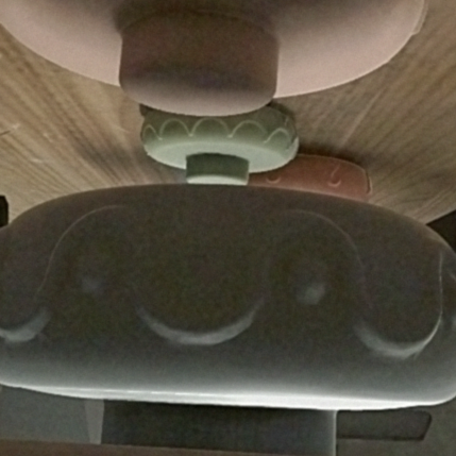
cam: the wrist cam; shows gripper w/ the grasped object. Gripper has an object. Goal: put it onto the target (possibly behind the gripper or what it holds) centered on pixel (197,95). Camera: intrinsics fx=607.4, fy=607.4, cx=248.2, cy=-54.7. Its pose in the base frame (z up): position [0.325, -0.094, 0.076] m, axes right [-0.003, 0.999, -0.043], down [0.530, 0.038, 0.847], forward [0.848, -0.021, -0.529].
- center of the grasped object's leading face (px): [228, 235]
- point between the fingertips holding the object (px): [229, 251]
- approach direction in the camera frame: [0.04, -0.85, 0.53]
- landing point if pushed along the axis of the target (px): [237, 82]
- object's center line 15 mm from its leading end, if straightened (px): [221, 371]

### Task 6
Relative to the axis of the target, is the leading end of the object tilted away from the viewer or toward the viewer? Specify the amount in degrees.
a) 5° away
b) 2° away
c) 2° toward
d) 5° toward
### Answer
a

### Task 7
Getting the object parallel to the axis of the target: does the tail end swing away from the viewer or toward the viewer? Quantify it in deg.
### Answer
5° away

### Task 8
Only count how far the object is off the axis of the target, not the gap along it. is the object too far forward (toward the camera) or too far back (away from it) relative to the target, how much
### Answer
too far forward, 7.3 mm

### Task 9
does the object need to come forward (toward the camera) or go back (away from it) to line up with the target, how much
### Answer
back, 7.3 mm

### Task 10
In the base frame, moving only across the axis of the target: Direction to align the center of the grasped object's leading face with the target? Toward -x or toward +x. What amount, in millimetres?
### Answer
6.9 mm +x

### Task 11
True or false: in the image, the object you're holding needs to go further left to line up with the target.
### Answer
True

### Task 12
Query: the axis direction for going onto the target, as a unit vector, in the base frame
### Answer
[0.00, 0.00, -1.00]

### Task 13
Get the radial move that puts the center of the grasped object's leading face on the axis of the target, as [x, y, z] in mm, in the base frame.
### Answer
[6.9, -6.6, 0.0]
